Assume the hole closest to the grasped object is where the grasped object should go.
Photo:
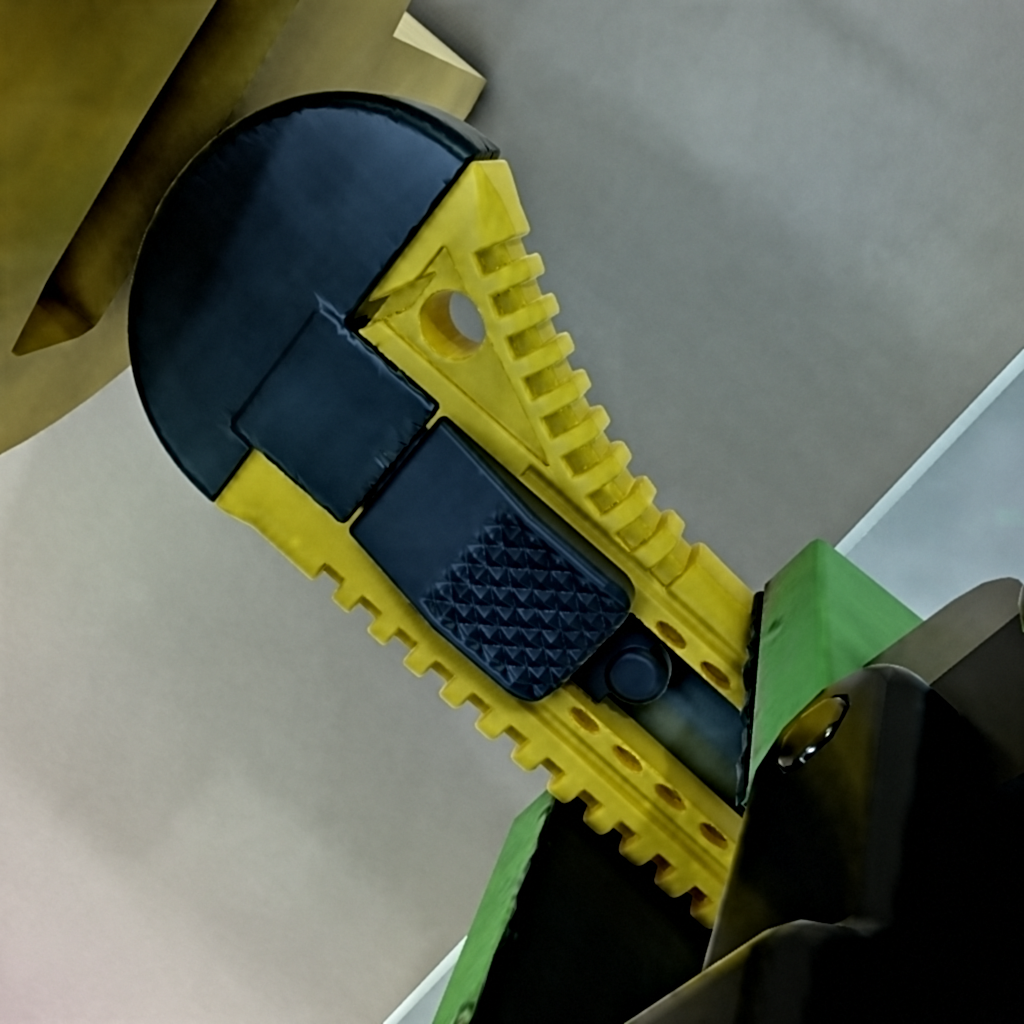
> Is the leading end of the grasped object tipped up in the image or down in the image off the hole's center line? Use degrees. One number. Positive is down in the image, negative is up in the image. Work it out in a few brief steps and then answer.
Leading end at (188, 188)
50 mm back along its center line: (622, 572)
If it were straight, that would be at (630, 560)
The difference has a component of 13.7 px down in the image
At about 11.52 px/mm, that's 13.7 / 11.52 = 1.2 mm
Its rear end leans asin(1.2 / 50) = 1° that way, so its leading end points up in the image
So: -1
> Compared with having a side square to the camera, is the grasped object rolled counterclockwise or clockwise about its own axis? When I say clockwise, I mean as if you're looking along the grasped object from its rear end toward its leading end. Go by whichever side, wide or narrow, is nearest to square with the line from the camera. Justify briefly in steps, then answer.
Across its leading end, its midline runs from (140, 260) to (238, 112)
Square to the camera, that would run from (126, 258) to (249, 117)
So it's rolled about 20° counterclockwise
So: Counterclockwise
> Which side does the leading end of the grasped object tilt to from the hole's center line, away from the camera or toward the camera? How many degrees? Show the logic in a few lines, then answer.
If it were straight, the grasped object would be seen about 71° from end-on
It's seen about 70° from end-on
Its rear end leans 71 - 70 = 1° toward the camera, so its leading end points away from the camera
So: Away, 1°
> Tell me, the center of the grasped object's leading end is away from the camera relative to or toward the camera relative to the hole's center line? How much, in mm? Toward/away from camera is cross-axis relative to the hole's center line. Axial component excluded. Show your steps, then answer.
Leading end at (188, 188), hole at (172, 143)
Gap along the axis ≈ 0.2 mm
Pushed straight in, it lands at (186, 186)
Its miss has a component of 38.1 px away from the camera
Scale that way ≈ 4.38 px/mm
Offset = 38.1 / 4.38 = 8.7 mm
So: Away, 8.7 mm
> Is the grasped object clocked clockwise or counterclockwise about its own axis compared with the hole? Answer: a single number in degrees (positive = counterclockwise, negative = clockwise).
-1
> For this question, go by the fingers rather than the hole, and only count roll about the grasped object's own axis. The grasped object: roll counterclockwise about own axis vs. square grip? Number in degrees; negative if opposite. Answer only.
1
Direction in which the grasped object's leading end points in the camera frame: [-0.75, -0.66, 0.00]
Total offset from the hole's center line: 8.9 mm
